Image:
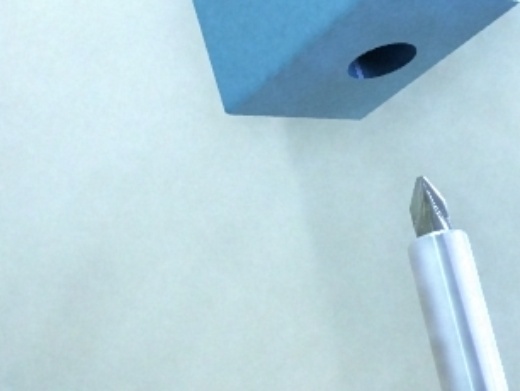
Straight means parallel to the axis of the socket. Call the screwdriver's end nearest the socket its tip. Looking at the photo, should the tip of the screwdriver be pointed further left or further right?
It should be pointed further left.
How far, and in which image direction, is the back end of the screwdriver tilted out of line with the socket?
4.2° to the left
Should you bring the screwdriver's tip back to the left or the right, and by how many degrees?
The left, 4.2°
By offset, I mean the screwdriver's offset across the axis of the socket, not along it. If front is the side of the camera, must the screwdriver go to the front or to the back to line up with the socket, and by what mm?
To the back, 2.1 mm.
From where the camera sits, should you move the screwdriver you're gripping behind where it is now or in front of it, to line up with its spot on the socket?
Behind
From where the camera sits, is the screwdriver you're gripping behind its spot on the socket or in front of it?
In front
